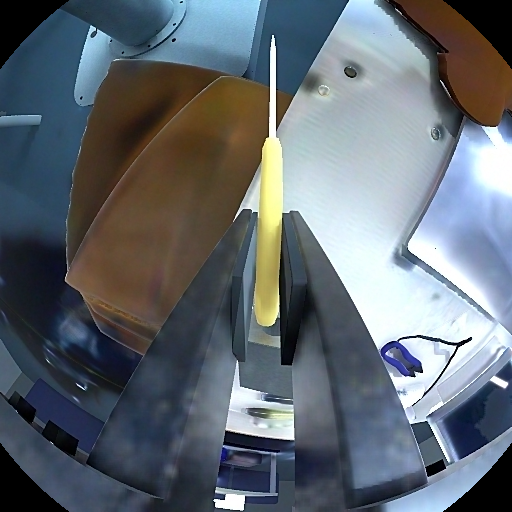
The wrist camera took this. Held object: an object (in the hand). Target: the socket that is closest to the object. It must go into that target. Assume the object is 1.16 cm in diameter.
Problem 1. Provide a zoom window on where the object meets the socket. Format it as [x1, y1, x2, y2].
[210, 230, 320, 340]
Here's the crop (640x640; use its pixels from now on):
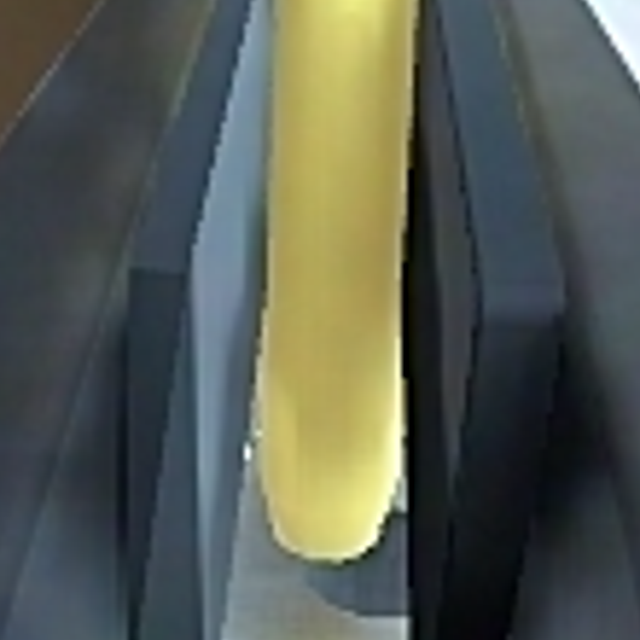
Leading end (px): [325, 543]
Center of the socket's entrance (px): [381, 560]
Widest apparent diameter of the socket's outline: 164 px
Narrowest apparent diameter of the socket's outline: 110 px
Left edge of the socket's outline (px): [299, 554]
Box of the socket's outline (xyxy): [299, 508, 463, 618]
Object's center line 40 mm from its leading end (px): [344, 110]
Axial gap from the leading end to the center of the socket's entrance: 3 mm
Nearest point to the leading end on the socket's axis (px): [384, 534]
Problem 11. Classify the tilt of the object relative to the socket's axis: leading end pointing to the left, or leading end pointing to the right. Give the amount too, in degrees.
Right, 1°
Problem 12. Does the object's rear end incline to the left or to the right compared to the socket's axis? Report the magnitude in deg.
Left, 1°
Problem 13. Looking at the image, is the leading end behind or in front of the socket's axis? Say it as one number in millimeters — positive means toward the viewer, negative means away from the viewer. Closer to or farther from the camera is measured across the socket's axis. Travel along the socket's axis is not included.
2
